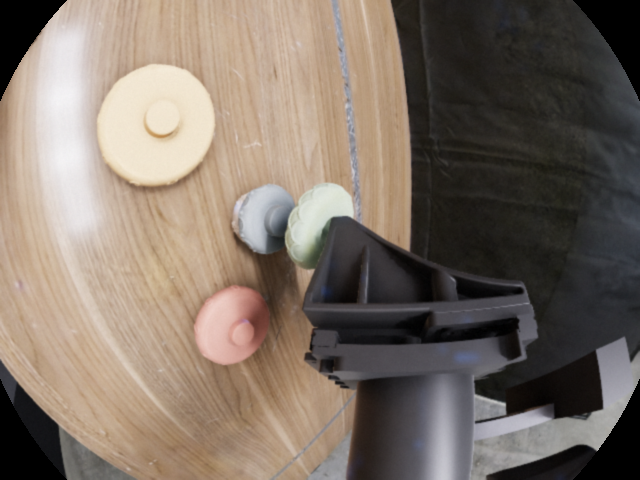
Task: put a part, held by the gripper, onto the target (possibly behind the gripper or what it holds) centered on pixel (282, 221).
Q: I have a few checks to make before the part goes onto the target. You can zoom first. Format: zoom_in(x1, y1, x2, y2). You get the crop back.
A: zoom_in(230, 160, 350, 280)
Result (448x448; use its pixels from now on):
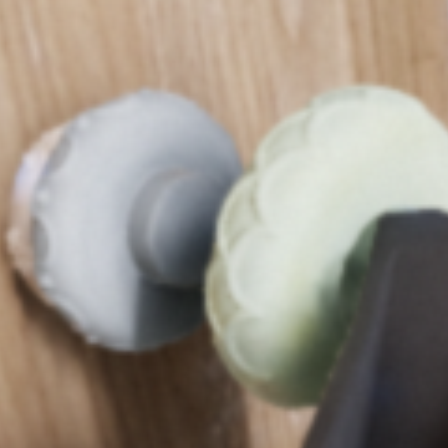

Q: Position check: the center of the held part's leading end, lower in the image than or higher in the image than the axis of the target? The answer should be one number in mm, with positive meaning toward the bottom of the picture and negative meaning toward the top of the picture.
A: -2.7

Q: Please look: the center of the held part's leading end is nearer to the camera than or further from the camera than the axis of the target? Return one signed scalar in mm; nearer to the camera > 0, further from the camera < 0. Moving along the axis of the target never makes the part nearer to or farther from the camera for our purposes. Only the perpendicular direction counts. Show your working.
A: Leading end at (314, 238), target at (196, 230)
Gap along the axis ≈ 29.6 mm
Pushed straight on, it lands at (216, 221)
Its miss has a component of 17.5 px further from the camera
Scale that way ≈ 3.25 px/mm
Offset = 17.5 / 3.25 = 5.4 mm
So: -5.4

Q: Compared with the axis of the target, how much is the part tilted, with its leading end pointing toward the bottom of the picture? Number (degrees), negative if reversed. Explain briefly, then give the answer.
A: Leading end at (314, 238)
10 mm back along its center line: (351, 254)
If it were straight, that would be at (352, 244)
The difference has a component of 10.0 px toward the bottom of the picture
At about 5.04 px/mm, that's 10.0 / 5.04 = 2.0 mm
Its rear end leans asin(2.0 / 10) = 12° that way, so its leading end points toward the top of the picture
So: -12

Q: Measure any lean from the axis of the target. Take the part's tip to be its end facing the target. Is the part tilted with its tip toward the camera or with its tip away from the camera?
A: It's tilted 4° with its tip toward the camera.

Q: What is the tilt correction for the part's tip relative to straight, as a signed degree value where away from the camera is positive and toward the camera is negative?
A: +4°

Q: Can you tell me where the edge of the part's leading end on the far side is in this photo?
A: (393, 251)

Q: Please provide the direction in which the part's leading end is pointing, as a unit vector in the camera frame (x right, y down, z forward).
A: [-0.76, -0.37, 0.54]
